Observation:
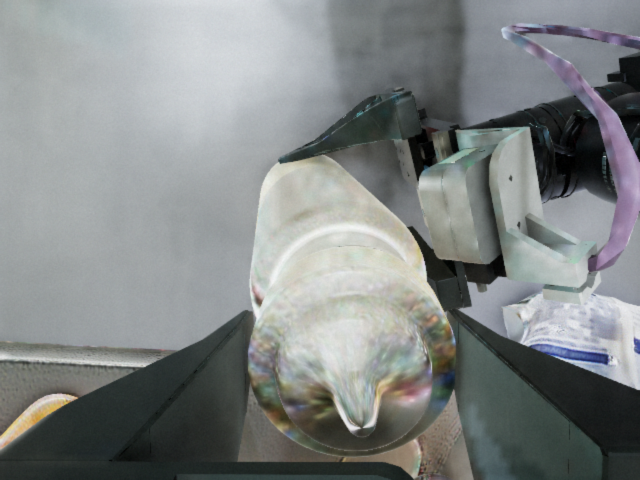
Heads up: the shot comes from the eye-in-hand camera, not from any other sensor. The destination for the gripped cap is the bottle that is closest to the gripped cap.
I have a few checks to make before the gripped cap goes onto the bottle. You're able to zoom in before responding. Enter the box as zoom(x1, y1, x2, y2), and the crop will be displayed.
zoom(200, 200, 480, 480)
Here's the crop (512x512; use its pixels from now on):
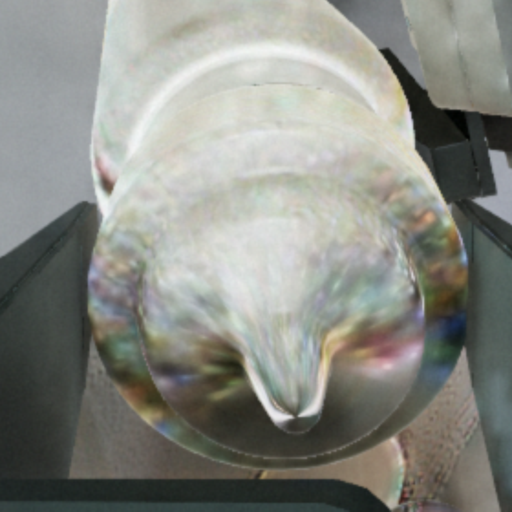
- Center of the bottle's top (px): [274, 211]
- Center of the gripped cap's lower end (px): [274, 247]
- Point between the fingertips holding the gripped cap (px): [276, 283]
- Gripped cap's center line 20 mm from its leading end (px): [277, 306]
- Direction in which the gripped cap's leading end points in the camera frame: [0.03, -0.25, 0.97]
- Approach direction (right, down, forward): [-0.10, -0.28, 0.96]
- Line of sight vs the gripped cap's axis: 26°
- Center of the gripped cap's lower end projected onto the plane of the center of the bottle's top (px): [262, 212]
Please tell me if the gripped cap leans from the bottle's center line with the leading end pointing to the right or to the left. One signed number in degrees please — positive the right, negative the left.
+7
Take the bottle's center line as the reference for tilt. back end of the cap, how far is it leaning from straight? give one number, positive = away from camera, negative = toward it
-4°
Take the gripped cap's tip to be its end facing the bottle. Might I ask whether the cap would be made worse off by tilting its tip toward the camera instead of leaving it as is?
No
